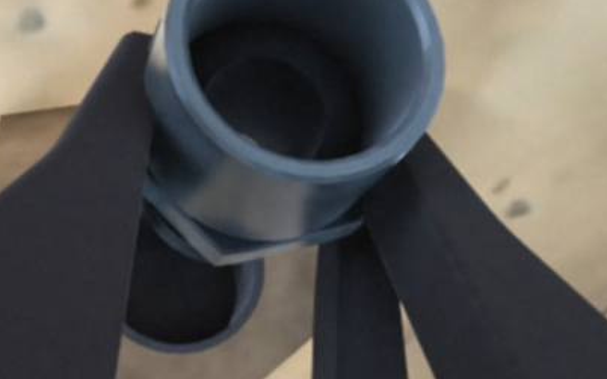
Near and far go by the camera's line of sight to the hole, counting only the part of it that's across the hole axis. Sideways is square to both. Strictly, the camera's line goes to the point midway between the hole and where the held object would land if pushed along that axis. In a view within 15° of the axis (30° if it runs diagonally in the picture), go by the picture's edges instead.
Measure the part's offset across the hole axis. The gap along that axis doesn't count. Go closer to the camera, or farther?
Closer.
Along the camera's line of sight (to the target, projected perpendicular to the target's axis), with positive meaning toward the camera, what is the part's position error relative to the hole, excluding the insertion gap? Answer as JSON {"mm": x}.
{"mm": -2}
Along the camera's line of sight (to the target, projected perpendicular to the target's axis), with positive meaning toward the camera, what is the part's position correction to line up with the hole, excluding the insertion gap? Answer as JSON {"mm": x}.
{"mm": 2}
